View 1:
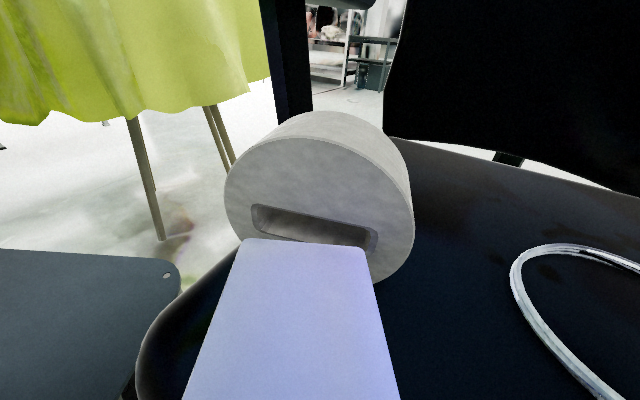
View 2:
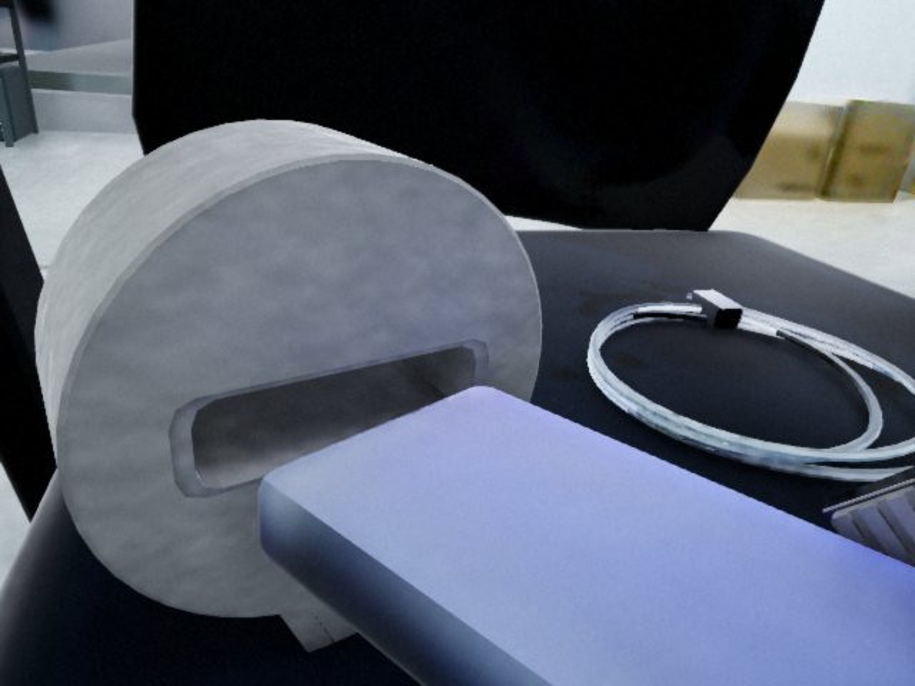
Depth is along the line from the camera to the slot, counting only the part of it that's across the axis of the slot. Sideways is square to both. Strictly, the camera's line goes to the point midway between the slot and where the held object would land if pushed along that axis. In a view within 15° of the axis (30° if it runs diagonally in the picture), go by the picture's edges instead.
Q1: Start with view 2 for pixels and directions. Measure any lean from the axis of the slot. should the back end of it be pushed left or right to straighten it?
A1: left
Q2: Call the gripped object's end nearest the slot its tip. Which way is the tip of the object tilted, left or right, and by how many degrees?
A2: Left, 14 degrees
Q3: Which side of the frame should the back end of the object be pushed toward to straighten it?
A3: Left
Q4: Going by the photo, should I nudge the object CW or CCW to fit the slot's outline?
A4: Nudge it 4° CCW.
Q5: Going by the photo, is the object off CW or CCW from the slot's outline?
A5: It's off 4° CW.
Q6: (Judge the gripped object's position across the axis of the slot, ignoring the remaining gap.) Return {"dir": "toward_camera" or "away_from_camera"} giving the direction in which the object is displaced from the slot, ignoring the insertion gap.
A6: {"dir": "away_from_camera"}
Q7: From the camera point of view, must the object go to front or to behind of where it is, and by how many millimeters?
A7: To front, 1.4 mm
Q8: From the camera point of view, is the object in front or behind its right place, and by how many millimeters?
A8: Behind, 1.4 mm
